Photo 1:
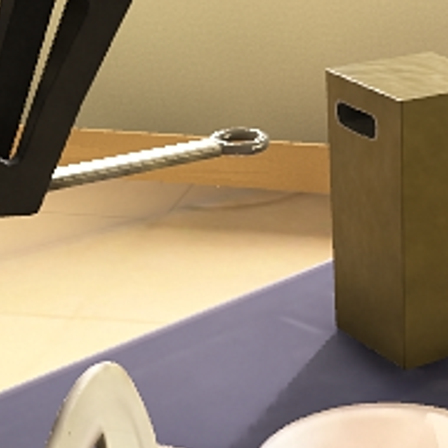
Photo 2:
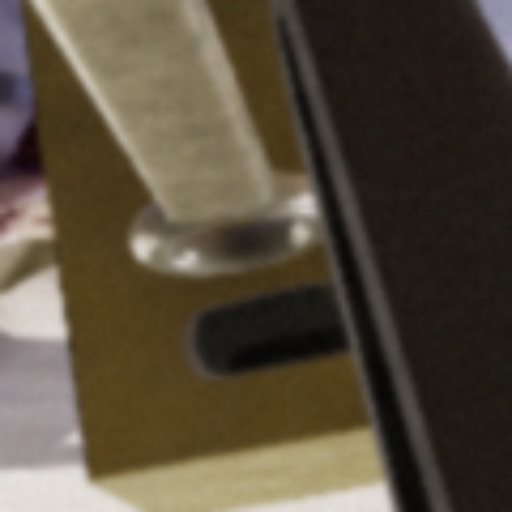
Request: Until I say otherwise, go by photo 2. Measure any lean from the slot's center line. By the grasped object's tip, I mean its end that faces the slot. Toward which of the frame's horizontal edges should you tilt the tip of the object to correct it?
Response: Toward the top edge
